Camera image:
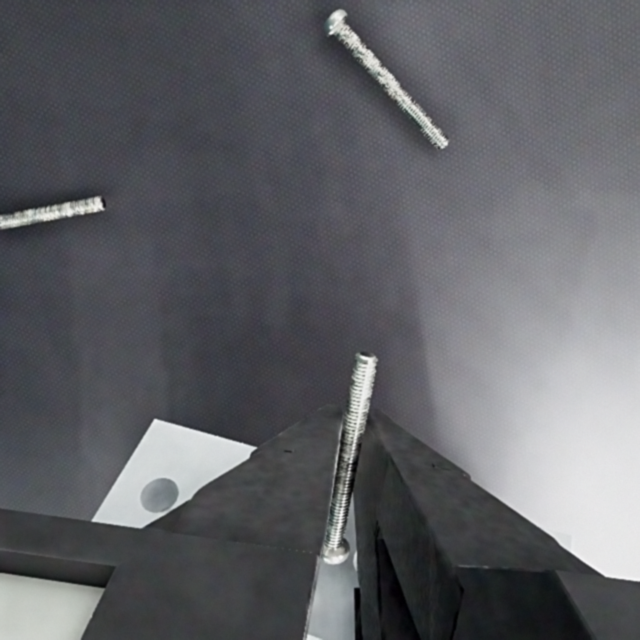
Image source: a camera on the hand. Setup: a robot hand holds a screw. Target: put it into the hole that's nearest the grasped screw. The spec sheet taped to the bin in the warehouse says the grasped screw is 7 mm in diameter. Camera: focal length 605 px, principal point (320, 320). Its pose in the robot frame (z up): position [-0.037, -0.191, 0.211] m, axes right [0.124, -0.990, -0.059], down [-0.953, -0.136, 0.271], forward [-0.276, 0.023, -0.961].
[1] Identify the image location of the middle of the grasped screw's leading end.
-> (330, 555)
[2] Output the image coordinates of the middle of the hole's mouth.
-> (374, 561)
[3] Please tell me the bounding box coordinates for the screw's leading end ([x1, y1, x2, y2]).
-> [312, 543, 347, 568]
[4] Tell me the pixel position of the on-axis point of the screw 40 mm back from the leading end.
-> (364, 368)
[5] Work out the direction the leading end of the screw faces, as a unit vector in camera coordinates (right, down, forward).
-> [-0.14, 0.93, 0.33]
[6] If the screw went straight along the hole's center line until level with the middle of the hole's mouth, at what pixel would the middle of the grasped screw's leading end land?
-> (330, 566)
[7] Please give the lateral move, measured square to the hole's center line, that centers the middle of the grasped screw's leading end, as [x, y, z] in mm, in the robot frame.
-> [1.7, -8.7, -1.3]
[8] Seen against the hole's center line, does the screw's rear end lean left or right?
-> Right
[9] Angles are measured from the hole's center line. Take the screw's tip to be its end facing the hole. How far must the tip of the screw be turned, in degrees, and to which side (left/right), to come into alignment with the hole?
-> 6 degrees, right
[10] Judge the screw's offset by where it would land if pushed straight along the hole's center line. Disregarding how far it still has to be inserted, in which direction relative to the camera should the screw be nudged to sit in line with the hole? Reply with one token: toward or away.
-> away
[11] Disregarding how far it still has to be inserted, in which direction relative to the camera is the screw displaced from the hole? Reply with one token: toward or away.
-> toward
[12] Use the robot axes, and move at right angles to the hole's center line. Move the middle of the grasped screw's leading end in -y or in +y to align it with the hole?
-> -y
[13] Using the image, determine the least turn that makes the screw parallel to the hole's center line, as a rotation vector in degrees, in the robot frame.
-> [-1, -27, 6]
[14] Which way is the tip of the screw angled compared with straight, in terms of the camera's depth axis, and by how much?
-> Toward the camera, 27°
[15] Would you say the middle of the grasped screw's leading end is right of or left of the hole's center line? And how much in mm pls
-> Left, 8.8 mm
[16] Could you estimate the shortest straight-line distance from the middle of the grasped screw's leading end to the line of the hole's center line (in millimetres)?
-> 9.0 mm
